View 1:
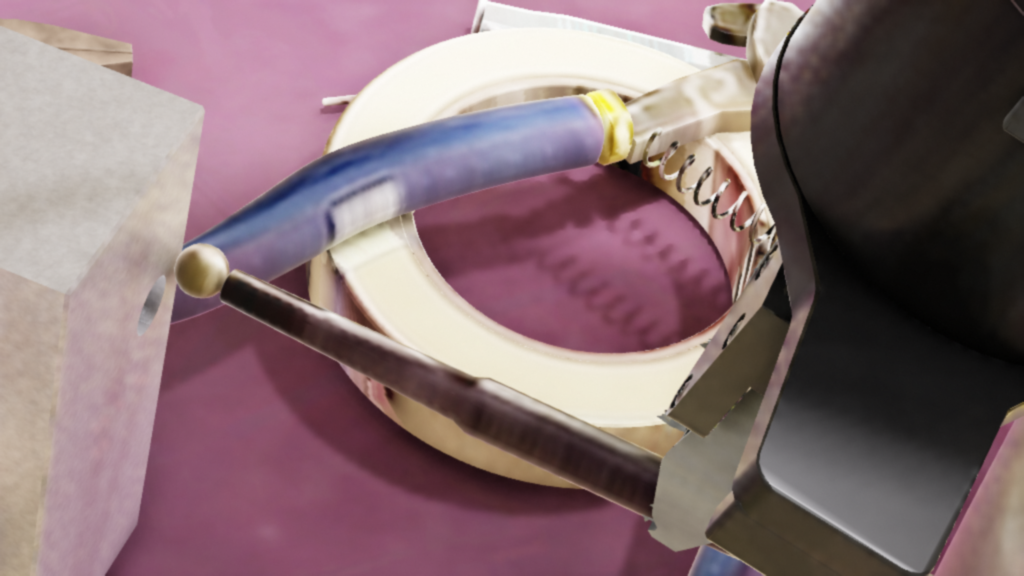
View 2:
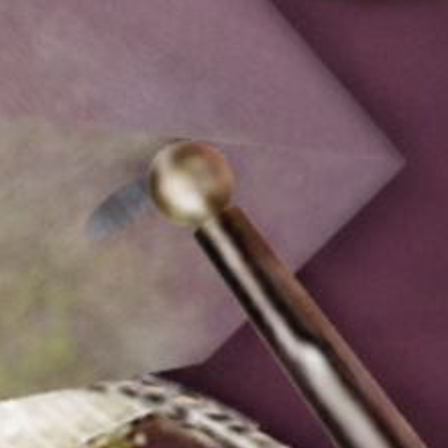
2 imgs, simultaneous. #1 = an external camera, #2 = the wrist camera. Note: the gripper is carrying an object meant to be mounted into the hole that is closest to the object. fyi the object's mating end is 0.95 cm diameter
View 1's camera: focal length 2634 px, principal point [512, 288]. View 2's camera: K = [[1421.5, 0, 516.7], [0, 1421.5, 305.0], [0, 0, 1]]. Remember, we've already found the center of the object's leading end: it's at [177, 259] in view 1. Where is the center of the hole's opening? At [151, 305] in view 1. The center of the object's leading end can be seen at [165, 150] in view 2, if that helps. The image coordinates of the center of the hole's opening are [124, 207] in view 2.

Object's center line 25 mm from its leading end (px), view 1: [305, 320]
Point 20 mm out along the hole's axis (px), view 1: [257, 348]
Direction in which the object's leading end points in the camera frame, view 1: [-0.90, -0.42, 0.13]
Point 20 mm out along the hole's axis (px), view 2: [229, 337]
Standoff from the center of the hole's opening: 0.1 mm
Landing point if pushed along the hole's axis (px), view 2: [164, 149]
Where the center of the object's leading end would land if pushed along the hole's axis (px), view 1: [177, 259]
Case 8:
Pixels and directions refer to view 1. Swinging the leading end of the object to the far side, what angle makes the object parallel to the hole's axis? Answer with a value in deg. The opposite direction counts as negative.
-1
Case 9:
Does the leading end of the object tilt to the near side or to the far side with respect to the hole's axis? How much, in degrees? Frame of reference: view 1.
1 deg to the far side
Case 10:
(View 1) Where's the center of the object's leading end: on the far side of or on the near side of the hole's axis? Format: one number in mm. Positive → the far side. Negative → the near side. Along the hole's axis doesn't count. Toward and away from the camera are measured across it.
4.5
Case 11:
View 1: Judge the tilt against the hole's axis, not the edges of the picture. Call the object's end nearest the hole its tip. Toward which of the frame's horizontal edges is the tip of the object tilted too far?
Toward the top edge
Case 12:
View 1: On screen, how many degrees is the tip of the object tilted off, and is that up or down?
3°, up
